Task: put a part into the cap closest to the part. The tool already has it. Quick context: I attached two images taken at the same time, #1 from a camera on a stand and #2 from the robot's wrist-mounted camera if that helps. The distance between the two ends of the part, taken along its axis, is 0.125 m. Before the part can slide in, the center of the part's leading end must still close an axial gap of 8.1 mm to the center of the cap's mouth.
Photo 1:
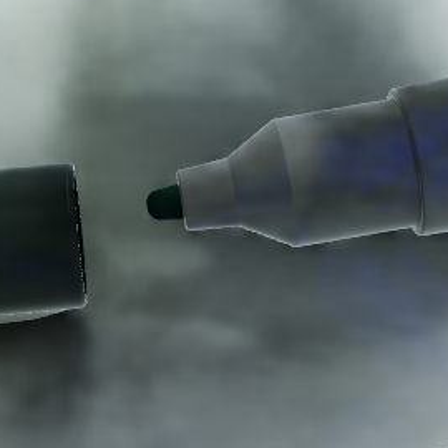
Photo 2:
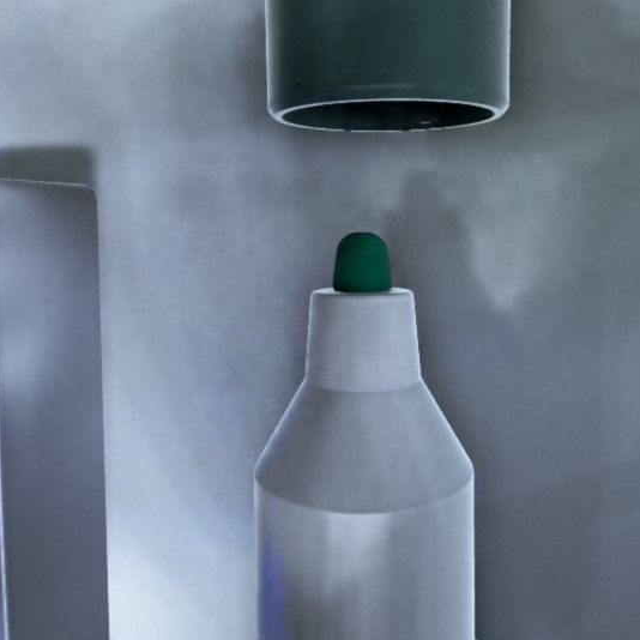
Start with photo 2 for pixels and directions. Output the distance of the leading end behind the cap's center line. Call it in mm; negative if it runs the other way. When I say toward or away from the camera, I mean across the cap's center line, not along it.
-3.0

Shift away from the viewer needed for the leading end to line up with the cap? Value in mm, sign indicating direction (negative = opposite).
+3.0

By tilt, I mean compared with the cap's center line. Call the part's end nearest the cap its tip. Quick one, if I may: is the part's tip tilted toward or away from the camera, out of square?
Away

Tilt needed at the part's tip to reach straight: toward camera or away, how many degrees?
Toward, 4°

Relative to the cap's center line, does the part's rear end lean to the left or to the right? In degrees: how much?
0 deg

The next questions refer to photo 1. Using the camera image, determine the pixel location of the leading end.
(146, 206)

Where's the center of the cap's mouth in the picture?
(80, 233)

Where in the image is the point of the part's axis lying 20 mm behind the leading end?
(317, 177)

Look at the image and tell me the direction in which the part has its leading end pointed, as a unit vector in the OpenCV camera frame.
[-0.99, 0.17, 0.01]

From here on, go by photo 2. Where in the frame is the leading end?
(361, 232)

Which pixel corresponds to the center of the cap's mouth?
(387, 118)

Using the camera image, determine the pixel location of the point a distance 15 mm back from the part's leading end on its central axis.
(363, 448)

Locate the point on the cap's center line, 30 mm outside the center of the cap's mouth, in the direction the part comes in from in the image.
(388, 512)

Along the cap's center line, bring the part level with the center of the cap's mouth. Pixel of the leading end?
(360, 112)

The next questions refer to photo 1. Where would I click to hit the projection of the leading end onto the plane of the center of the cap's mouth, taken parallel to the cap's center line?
(77, 213)

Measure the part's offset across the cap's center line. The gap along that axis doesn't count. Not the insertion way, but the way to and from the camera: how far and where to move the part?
2.6 mm farther from the camera

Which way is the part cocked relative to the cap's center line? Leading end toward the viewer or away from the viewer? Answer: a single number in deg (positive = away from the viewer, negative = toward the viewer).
+1
